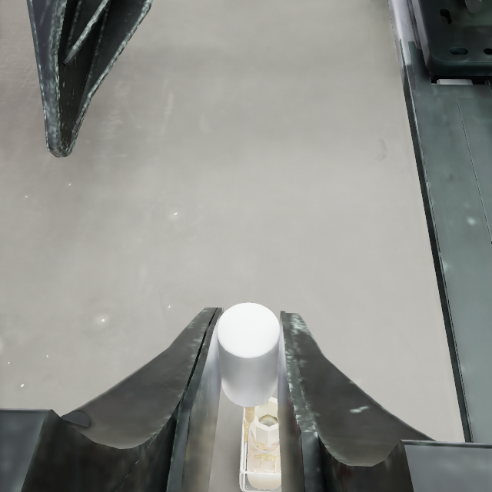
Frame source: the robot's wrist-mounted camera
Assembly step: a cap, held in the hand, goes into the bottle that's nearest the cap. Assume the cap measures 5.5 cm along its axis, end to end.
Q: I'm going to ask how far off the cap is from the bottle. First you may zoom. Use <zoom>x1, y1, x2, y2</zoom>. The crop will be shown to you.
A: <zoom>200, 370, 300, 470</zoom>
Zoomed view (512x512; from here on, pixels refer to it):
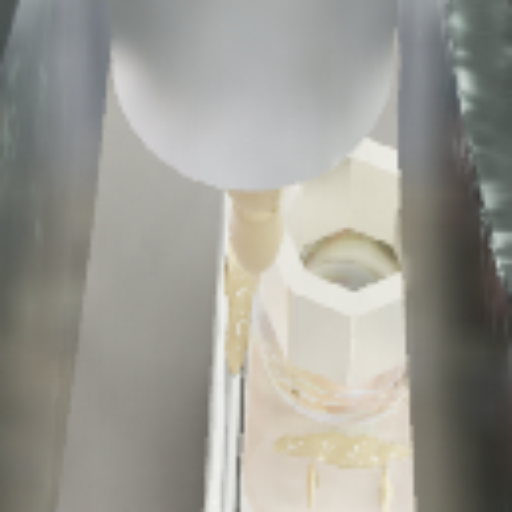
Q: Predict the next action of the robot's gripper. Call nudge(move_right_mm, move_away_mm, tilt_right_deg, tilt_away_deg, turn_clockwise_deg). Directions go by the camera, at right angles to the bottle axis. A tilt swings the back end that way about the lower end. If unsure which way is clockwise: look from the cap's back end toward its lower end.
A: nudge(5.8, 2.4, 0, -6, 0)
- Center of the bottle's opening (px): x=352, y=223
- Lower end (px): x=257, y=253
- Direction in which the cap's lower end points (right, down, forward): [0.01, 0.63, 0.78]
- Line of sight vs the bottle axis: 17 degrees
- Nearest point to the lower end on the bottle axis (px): x=352, y=217
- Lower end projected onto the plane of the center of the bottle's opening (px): x=257, y=259
